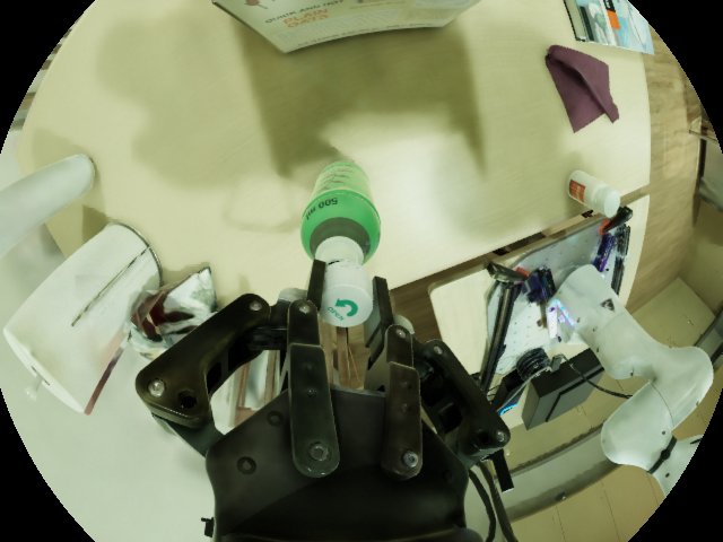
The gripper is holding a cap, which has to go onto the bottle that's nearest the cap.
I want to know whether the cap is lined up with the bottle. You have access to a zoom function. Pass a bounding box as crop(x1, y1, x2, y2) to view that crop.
crop(300, 220, 420, 340)
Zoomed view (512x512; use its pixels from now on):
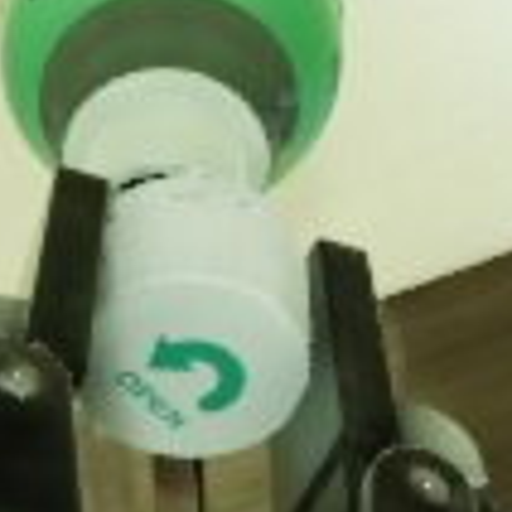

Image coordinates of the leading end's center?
(190, 271)

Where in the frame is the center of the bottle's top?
(162, 238)

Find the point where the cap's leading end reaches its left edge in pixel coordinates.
(76, 268)

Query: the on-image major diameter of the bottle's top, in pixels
177 px

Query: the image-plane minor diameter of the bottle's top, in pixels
144 px

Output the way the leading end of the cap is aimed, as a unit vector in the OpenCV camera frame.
[-0.04, -0.57, 0.82]

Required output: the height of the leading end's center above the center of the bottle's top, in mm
11 mm

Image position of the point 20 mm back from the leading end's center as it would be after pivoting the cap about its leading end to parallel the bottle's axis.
(190, 372)

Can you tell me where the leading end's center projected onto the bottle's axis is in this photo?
(160, 283)

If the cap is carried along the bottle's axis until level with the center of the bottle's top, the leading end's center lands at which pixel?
(190, 226)

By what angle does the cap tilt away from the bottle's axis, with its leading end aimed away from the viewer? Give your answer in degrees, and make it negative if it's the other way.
-0.3
